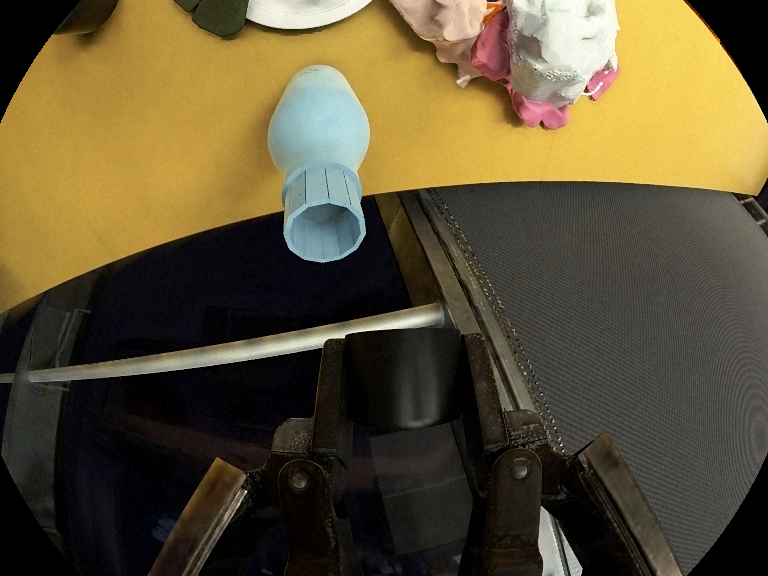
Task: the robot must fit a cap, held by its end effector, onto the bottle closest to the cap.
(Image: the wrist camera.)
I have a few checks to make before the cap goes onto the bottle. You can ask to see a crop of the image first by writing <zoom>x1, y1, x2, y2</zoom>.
<zoom>220, 170, 530, 480</zoom>
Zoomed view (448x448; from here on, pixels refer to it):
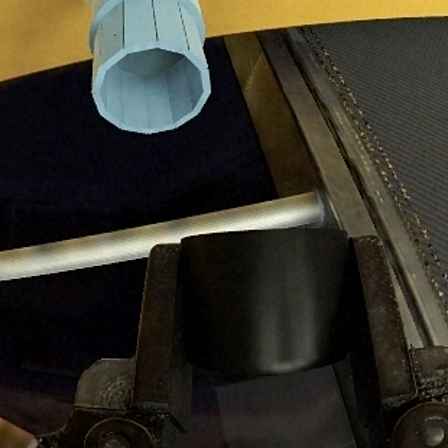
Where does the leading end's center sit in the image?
[264, 237]
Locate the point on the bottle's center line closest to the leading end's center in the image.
[170, 230]
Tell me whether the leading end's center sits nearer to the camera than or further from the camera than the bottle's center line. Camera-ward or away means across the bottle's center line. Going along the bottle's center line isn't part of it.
further
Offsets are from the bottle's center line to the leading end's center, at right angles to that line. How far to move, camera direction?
12.2 mm toward the camera.
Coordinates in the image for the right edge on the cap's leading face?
[344, 233]
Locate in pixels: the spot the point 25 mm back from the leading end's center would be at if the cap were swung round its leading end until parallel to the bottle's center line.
[294, 342]
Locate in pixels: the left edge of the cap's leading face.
[180, 240]
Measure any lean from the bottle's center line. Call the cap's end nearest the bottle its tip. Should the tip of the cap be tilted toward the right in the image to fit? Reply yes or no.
no
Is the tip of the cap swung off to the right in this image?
Yes.
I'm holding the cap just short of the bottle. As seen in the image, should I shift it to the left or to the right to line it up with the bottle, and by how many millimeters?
To the left, 18.8 mm
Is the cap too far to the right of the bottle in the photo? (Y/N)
Y
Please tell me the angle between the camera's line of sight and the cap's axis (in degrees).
85 deg
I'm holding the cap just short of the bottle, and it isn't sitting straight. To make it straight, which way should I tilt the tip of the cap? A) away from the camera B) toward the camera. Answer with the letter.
A
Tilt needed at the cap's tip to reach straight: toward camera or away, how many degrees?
Away, 23°
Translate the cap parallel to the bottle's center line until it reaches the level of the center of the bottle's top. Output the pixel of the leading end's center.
[226, 109]
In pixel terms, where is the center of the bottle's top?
[152, 91]
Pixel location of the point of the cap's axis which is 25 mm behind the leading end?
[268, 347]
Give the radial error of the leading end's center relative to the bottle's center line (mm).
22.5 mm
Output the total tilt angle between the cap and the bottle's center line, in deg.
26 deg
